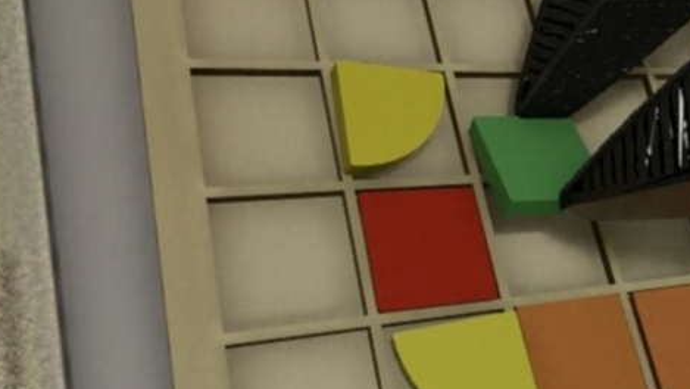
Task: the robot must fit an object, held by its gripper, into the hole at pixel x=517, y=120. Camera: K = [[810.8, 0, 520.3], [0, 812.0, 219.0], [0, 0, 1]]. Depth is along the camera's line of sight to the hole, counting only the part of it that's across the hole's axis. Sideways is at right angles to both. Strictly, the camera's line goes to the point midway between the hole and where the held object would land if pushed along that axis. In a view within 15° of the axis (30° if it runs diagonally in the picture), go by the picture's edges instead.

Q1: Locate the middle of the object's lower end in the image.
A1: (535, 170)
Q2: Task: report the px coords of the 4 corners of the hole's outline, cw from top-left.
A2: (452, 70), (553, 72), (582, 169), (478, 175)
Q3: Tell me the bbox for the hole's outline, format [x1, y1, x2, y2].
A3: [452, 70, 582, 175]
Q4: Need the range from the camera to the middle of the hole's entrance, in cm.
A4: 20.0 cm
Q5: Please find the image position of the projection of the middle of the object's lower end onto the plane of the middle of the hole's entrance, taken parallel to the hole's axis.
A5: (527, 179)
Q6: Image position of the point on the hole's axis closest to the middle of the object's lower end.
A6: (525, 110)
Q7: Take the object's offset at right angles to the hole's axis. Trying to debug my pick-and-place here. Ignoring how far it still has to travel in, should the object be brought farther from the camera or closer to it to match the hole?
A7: Farther
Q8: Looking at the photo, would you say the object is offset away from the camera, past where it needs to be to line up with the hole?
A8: No
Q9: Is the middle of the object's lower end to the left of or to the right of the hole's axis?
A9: Right
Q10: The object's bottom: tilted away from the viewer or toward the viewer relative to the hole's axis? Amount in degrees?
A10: Toward, 13°
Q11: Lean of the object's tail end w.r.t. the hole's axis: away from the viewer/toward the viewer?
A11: Away
